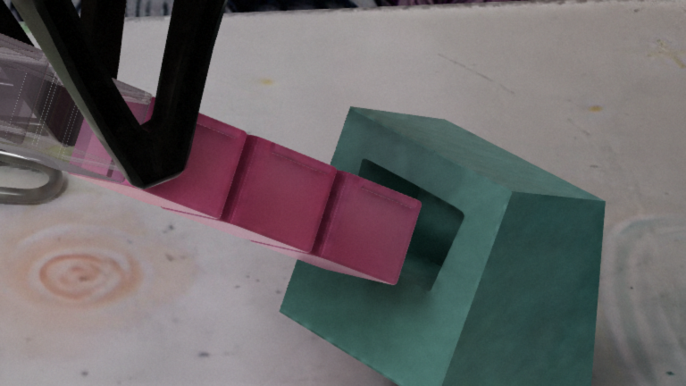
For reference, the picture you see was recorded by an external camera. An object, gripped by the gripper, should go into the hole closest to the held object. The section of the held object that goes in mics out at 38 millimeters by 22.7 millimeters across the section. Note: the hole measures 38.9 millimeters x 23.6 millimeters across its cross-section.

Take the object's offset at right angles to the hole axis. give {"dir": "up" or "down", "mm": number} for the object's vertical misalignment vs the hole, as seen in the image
{"dir": "down", "mm": 4}
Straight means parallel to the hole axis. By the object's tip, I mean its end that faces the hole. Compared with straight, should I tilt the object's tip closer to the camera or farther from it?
Farther from the camera.
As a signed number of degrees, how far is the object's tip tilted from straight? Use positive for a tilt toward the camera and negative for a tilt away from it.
+10°
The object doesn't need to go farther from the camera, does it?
Yes, it does.
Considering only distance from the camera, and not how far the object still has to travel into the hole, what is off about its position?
It is too close to the camera
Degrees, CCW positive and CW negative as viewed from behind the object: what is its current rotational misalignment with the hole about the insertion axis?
14°
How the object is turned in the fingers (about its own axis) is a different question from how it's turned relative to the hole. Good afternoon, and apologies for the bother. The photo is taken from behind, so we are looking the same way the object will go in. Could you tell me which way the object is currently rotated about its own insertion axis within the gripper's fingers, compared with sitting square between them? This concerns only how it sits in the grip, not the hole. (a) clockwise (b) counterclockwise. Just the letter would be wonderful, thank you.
b
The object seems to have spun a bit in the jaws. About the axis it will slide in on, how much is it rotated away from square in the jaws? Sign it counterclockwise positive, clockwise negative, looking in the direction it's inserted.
9°
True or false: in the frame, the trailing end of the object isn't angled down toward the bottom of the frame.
True
